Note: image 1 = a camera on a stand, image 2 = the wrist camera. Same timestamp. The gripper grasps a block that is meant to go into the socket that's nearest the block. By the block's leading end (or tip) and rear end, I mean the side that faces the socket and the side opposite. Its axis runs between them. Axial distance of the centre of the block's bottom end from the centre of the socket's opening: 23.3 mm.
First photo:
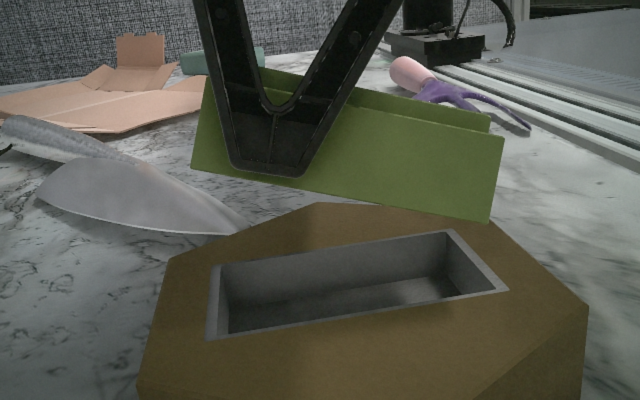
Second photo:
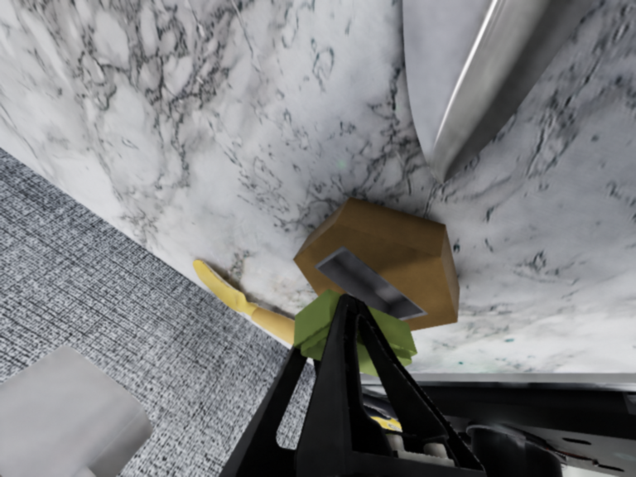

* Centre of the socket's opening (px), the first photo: [346, 276]
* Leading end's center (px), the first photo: [334, 194]
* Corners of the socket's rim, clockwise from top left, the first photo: [220, 266], [445, 231], [497, 289], [216, 336]
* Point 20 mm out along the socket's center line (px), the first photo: [339, 203]
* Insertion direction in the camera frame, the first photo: [0.10, 0.93, 0.36]
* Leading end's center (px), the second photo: [353, 319]
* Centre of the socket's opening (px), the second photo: [368, 289]
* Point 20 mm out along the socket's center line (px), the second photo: [358, 315]
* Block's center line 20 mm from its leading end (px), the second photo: [358, 352]
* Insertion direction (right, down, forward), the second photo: [0.40, -0.67, 0.63]
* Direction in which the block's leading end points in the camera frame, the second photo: [-0.03, -0.68, 0.74]
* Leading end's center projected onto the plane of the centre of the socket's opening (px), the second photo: [364, 288]
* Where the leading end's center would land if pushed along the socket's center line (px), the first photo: [342, 281]
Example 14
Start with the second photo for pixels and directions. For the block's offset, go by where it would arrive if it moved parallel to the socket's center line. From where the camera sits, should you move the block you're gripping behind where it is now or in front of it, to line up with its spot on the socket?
In front
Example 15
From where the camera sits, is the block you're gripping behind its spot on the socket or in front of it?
Behind
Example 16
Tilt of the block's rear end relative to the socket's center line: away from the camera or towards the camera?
Towards
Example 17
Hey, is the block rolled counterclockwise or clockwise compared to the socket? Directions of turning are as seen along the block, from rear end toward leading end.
Clockwise
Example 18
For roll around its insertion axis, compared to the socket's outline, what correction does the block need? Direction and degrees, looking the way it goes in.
Counterclockwise 4°
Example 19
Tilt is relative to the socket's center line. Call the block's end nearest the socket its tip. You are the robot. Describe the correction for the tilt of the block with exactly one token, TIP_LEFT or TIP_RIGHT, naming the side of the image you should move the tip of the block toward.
TIP_RIGHT
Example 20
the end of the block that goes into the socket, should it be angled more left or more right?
right
